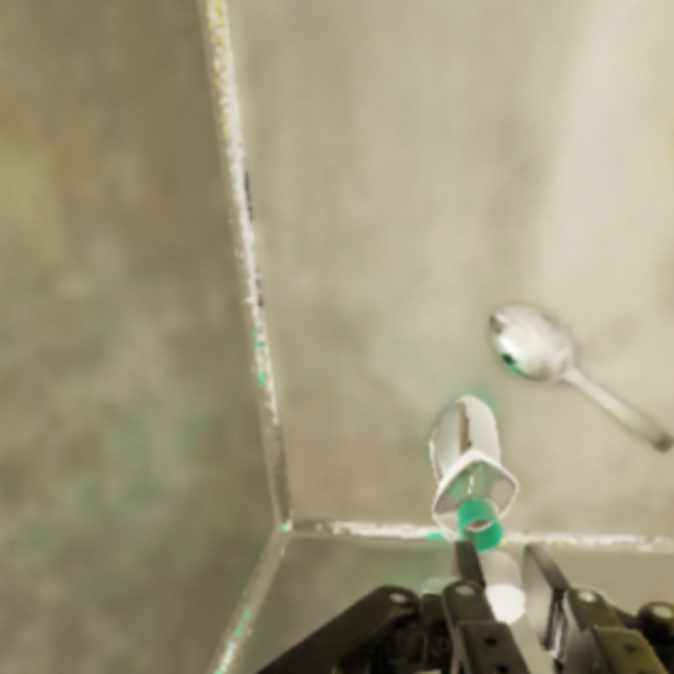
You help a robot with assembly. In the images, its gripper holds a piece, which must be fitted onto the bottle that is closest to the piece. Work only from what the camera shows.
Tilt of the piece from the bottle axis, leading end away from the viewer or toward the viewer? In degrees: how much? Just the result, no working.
1 degree toward
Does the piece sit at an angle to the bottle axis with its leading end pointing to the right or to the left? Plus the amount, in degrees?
1 degree left
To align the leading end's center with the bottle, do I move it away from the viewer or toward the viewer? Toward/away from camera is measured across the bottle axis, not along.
Away
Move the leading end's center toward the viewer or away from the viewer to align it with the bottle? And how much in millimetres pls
3.2 mm away
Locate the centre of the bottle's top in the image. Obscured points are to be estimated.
[480, 534]
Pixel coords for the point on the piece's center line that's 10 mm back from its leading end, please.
[492, 591]
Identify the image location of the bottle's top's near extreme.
[477, 517]
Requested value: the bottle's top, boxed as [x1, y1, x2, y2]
[459, 517, 502, 551]
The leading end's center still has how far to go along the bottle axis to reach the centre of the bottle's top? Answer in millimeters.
29.5 mm
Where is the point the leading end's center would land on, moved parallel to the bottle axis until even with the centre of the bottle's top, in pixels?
[480, 529]
